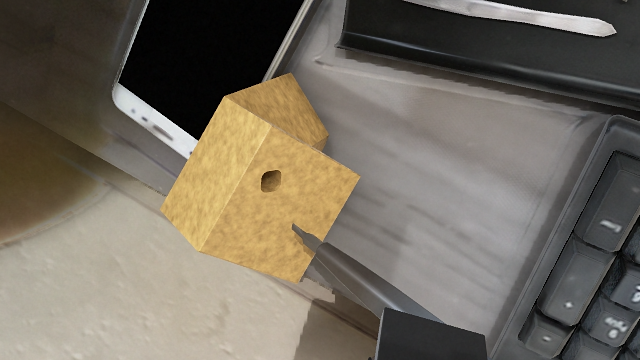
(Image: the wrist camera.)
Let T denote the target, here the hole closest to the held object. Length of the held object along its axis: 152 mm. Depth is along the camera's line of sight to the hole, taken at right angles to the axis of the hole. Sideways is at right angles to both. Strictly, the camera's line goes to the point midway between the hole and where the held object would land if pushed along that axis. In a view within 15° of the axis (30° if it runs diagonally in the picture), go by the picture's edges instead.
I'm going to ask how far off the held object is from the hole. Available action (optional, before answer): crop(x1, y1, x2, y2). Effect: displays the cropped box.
crop(140, 110, 360, 330)
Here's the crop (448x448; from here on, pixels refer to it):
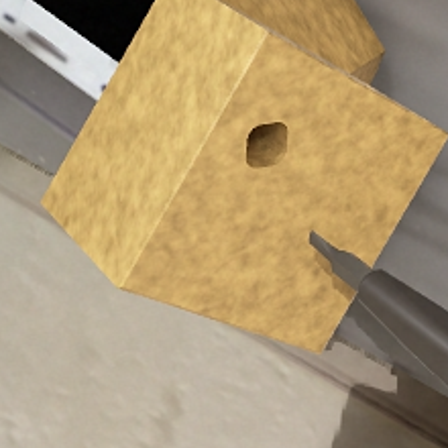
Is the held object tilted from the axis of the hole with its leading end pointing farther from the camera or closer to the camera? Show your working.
If it were straight, the held object would be seen about 43° from end-on
It's seen about 55° from end-on
Its rear end leans 55 - 43 = 12° farther from the camera, so its leading end points closer to the camera
Answer: closer
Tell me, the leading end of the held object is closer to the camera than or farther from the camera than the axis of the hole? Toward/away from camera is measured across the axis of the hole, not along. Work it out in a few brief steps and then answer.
Leading end at (309, 236), hole at (267, 145)
Gap along the axis ≈ 28.1 mm
Pushed straight in, it lands at (225, 167)
Its miss has a component of 18.6 px closer to the camera
Scale that way ≈ 4.37 px/mm
Offset = 18.6 / 4.37 = 4.3 mm
Answer: closer
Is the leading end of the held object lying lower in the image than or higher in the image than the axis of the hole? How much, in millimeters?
7.7 mm lower
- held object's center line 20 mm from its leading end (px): (394, 304)
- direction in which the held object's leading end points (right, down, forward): [-0.67, -0.47, 0.58]
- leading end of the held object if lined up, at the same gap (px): (354, 210)
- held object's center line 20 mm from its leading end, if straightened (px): (381, 294)
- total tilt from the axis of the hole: 12°
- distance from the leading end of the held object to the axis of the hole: 8.8 mm
